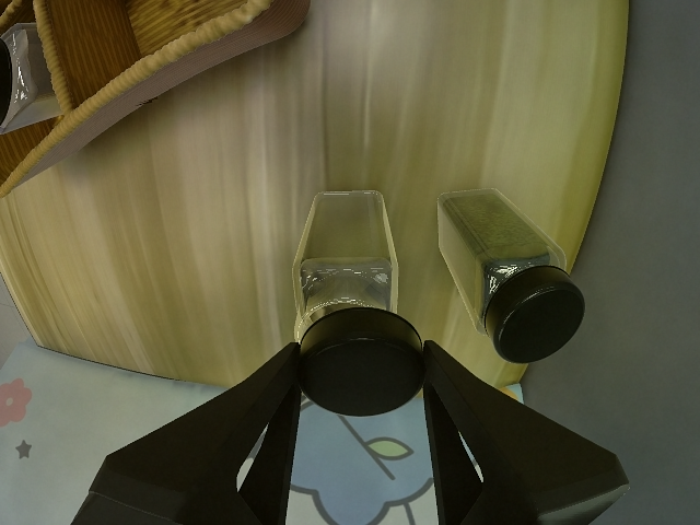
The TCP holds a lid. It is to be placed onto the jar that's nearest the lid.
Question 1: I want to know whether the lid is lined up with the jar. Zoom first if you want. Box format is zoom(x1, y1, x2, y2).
zoom(210, 220, 470, 480)
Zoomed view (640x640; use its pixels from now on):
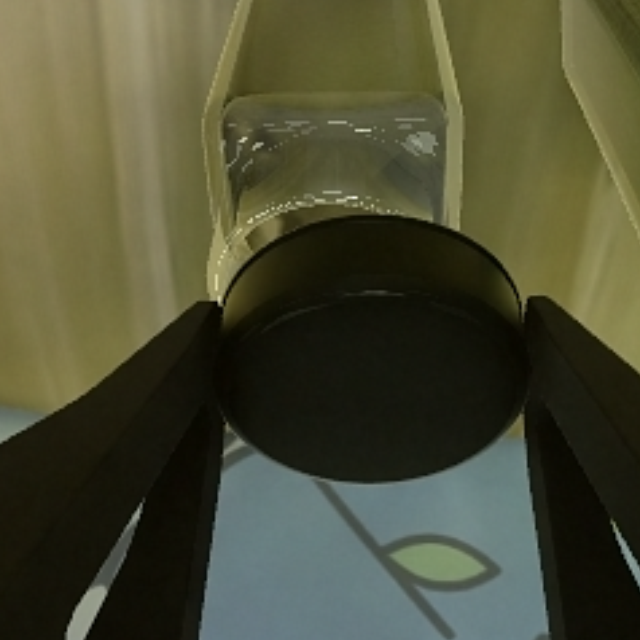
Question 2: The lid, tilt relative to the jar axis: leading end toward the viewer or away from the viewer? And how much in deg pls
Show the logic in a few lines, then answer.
Leading end at (371, 331)
10 mm back along its center line: (372, 383)
If it were straight, that would be at (372, 384)
The difference has a component of 0.8 px toward the viewer
At about 4.65 px/mm, that's 0.8 / 4.65 = 0.2 mm
Its tail end leans asin(0.2 / 10) = 1° that way, so its leading end points away from the viewer
Answer: 1 deg away
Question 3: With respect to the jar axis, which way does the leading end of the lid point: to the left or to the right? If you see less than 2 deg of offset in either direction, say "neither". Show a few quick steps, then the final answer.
Leading end at (371, 331)
10 mm back along its center line: (372, 383)
If it were straight, that would be at (372, 384)
The difference has a component of 0.1 px to the right
At about 7.44 px/mm, that's 0.1 / 7.44 = 0.0 mm
Its tail end leans asin(0.0 / 10) = 0° that way
Answer: neither
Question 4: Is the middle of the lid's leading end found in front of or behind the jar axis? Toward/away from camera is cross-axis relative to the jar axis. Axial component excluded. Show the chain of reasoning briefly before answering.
Leading end at (371, 331), jar at (332, 292)
Gap along the axis ≈ 6.1 mm
Pushed straight on, it lands at (370, 302)
Its miss has a component of 9.7 px away from the viewer
Scale that way ≈ 4.78 px/mm
Offset = 9.7 / 4.78 = 2.0 mm
Answer: behind
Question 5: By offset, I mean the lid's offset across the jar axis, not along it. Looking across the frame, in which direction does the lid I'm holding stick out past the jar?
To the right.
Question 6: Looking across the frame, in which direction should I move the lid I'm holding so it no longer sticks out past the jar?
To the left.
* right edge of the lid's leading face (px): (520, 329)
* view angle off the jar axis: 44 deg
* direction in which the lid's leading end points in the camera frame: [0.01, -0.50, 0.87]
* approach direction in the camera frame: [0.01, -0.51, 0.86]
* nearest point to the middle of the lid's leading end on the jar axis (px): (331, 321)
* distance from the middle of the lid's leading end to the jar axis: 6.1 mm
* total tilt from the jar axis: 1 deg
